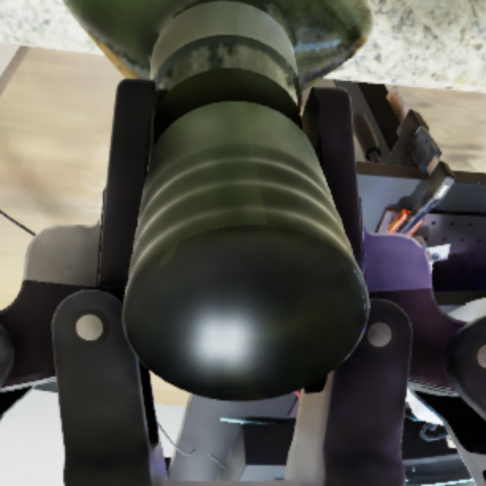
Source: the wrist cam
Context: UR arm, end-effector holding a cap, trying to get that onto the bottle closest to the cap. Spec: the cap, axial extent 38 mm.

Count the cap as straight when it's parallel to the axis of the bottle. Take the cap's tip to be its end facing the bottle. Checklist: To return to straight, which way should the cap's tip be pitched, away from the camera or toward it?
The tip should be pitched 8.8° toward the camera.
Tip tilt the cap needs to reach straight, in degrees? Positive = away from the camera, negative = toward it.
-8.8°
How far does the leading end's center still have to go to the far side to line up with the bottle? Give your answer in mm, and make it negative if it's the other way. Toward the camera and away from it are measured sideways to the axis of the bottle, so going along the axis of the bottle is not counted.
-6
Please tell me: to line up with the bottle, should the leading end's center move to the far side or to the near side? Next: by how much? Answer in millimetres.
Near side, 6 mm
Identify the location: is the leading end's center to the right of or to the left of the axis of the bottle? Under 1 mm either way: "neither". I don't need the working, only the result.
neither
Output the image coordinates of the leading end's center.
(233, 180)
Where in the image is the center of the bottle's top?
(227, 134)
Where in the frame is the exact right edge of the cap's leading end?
(318, 173)
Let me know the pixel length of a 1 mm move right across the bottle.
5.6
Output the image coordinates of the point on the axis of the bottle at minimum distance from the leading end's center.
(228, 154)
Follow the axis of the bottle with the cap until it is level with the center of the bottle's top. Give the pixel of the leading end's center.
(231, 160)
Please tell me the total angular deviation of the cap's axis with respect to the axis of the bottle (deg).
8.8 degrees
